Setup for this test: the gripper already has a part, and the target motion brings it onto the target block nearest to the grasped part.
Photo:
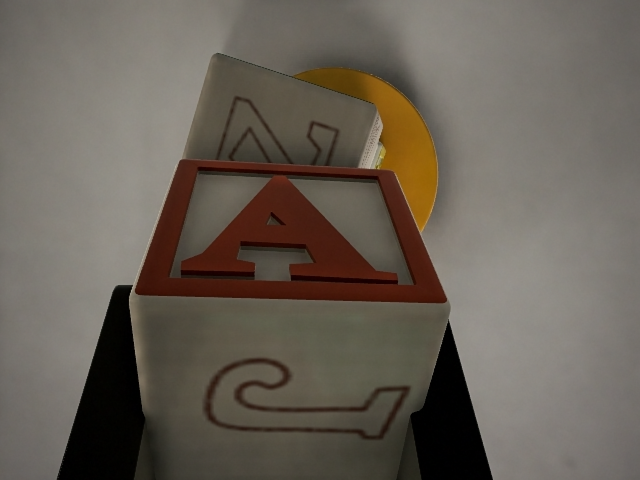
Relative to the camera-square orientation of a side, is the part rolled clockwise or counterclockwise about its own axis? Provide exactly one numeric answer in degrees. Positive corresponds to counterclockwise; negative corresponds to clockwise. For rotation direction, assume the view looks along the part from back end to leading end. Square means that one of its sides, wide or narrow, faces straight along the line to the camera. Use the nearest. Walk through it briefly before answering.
Across its leading end, its midline runs from (181, 248) to (380, 255)
Square to the camera, that would run from (182, 254) to (381, 250)
So it's rolled about 4° clockwise
Answer: -4

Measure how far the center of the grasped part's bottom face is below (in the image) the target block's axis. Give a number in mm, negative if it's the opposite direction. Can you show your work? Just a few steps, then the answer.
Leading end at (282, 252), target block at (265, 163)
Gap along the axis ≈ 11.1 mm
Pushed straight on, it lands at (296, 243)
Its miss has a component of 80.2 px down in the image
Scale that way ≈ 5.84 px/mm
Offset = 80.2 / 5.84 = 13.7 mm
Answer: 13.7

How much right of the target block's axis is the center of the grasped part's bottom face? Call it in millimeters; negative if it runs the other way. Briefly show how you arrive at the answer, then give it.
Leading end at (282, 252), target block at (265, 163)
Gap along the axis ≈ 11.1 mm
Pushed straight on, it lands at (296, 243)
Its miss has a component of 30.6 px right
Scale that way ≈ 5.7 px/mm
Offset = 30.6 / 5.7 = 5.4 mm
Answer: 5.4

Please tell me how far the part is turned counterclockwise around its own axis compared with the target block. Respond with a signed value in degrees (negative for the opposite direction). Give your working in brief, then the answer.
Across its leading end, its midline runs from (181, 248) to (380, 255)
Matched to the target block, that would run from (182, 230) to (375, 272)
So it's rolled about 12° counterclockwise
Answer: 12

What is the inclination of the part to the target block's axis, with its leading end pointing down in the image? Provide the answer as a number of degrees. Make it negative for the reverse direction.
-27

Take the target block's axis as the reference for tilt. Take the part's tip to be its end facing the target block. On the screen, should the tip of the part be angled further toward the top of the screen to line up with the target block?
No

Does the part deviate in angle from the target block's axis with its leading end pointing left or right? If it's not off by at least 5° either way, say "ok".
left

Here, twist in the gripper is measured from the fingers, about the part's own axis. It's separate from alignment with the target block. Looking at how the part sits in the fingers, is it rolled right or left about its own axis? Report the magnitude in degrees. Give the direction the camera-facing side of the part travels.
right, 2°
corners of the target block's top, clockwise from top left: (210, 48), (379, 103), (320, 276), (161, 218)
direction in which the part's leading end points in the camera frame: [-0.07, -0.54, 0.84]
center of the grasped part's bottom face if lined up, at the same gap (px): (247, 161)
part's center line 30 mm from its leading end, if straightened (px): (216, 292)
